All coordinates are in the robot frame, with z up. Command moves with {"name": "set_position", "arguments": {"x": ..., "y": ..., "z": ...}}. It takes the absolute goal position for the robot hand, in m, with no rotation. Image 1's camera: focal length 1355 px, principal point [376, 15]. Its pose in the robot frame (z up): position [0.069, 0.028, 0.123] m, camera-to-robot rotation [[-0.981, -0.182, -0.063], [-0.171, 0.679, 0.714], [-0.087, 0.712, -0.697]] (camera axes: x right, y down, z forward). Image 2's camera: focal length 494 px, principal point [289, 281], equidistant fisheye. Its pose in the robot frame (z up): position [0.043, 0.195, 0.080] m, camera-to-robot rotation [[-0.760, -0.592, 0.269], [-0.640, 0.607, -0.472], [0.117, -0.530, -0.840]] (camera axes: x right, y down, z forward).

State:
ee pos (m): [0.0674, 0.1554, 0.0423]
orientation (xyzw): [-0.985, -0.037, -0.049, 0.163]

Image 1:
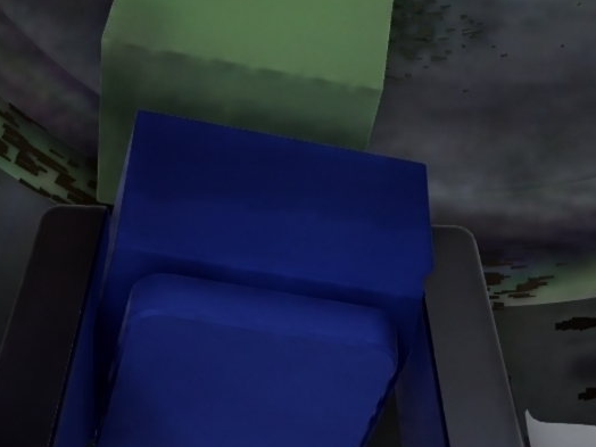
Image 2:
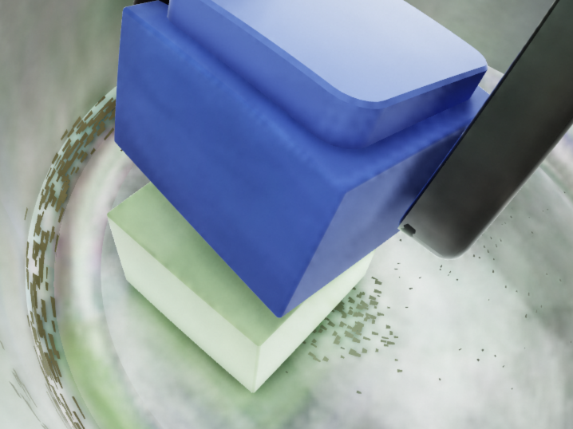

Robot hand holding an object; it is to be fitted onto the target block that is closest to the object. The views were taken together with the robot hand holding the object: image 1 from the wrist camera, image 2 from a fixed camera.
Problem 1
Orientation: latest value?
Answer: [-0.985, -0.037, -0.049, 0.163]

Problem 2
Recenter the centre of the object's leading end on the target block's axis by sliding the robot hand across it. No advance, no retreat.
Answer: {"name": "set_position", "arguments": {"x": 0.0718, "y": 0.1556, "z": 0.0423}}
